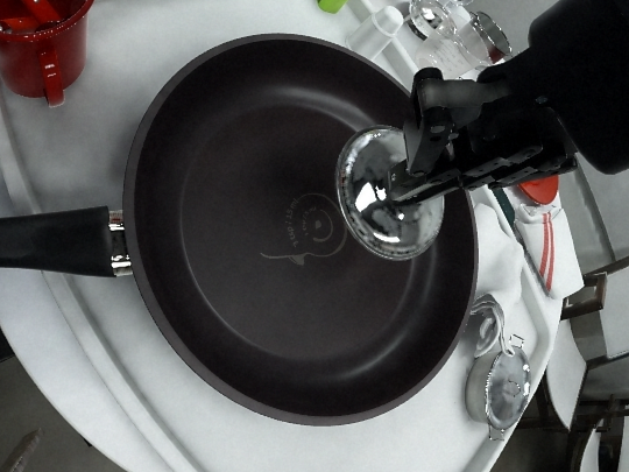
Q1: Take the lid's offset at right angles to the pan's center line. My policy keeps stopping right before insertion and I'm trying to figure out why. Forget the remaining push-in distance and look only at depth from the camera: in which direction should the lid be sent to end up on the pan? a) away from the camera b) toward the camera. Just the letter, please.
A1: b
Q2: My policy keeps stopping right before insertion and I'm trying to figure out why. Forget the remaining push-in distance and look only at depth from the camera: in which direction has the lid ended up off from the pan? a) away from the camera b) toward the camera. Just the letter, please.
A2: a
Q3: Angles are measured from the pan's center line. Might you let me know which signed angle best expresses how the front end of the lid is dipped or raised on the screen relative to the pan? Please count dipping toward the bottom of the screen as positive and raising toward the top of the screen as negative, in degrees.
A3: -4°
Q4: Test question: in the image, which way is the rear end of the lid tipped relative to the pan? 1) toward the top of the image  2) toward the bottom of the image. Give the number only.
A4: 2
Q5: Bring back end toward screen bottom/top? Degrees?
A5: Toward screen top, 4°
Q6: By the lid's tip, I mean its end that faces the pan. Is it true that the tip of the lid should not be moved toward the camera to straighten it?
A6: No
